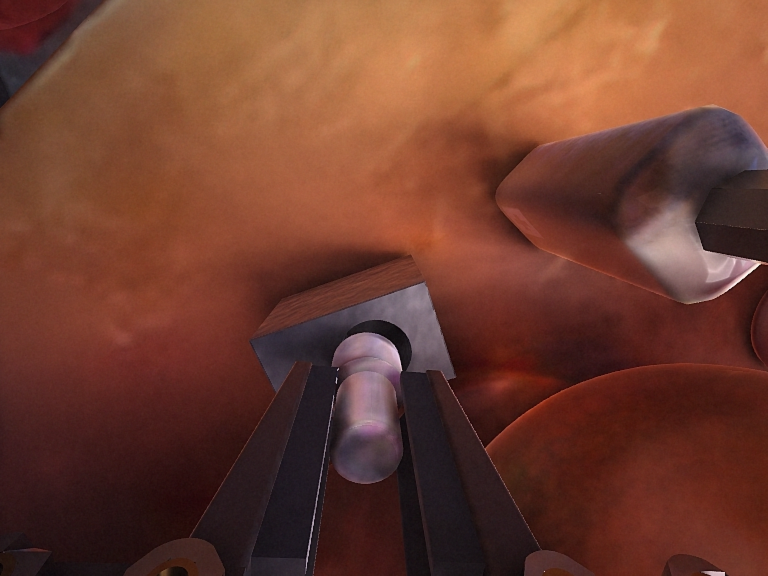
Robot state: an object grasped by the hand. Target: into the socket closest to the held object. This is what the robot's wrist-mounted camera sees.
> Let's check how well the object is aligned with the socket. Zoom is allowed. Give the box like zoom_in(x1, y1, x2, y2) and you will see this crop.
zoom_in(280, 220, 540, 480)
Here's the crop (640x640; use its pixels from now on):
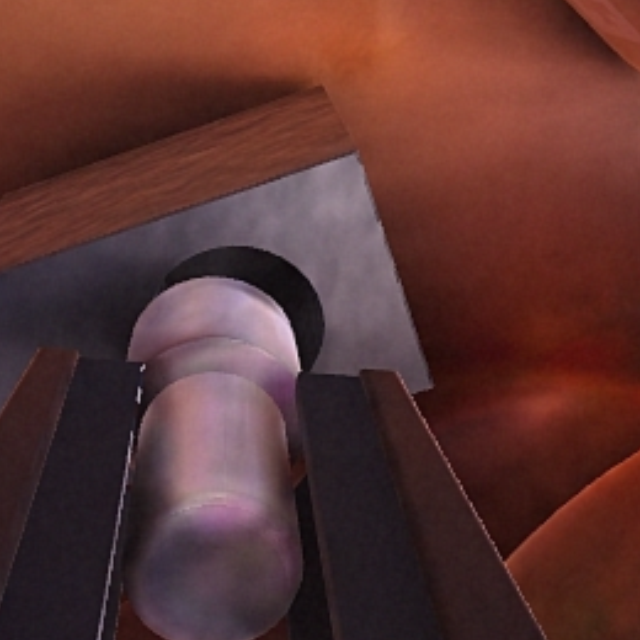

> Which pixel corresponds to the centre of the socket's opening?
(235, 329)

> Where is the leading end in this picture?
(212, 350)

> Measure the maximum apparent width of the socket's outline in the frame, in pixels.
178 px

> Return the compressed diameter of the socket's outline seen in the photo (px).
161 px

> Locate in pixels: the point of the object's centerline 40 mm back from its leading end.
(212, 538)

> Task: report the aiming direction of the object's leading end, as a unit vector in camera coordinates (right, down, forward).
[-0.05, -0.27, 0.96]

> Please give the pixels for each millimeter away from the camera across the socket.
5.9

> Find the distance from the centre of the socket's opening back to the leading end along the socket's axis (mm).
5 mm

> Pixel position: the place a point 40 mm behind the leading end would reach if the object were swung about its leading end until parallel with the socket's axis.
(205, 542)

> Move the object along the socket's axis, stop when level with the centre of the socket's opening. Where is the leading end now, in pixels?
(213, 333)

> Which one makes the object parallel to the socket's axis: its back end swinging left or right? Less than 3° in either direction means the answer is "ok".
ok

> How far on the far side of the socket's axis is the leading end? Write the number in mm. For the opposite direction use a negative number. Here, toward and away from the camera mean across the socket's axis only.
1
